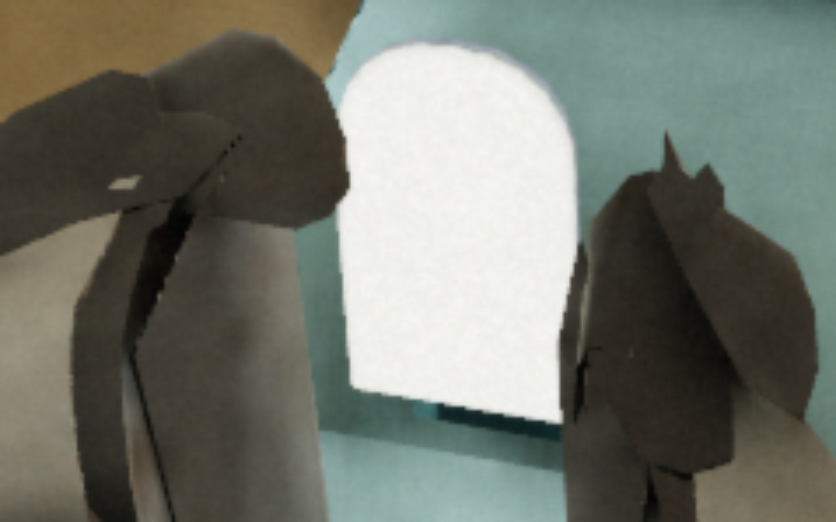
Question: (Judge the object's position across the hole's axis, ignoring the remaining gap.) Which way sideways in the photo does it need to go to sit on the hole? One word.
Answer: right

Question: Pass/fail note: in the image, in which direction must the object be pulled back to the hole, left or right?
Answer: Right

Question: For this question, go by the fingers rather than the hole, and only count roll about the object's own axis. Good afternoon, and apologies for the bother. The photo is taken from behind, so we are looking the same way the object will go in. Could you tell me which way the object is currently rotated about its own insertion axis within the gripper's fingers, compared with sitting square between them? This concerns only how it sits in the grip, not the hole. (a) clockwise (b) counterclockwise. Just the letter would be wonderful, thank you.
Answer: a

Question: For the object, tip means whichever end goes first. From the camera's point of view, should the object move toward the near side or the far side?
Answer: Toward the far side.

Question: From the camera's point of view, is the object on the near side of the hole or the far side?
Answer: The near side.

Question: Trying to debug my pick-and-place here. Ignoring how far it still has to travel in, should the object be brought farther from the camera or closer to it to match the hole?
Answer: Farther
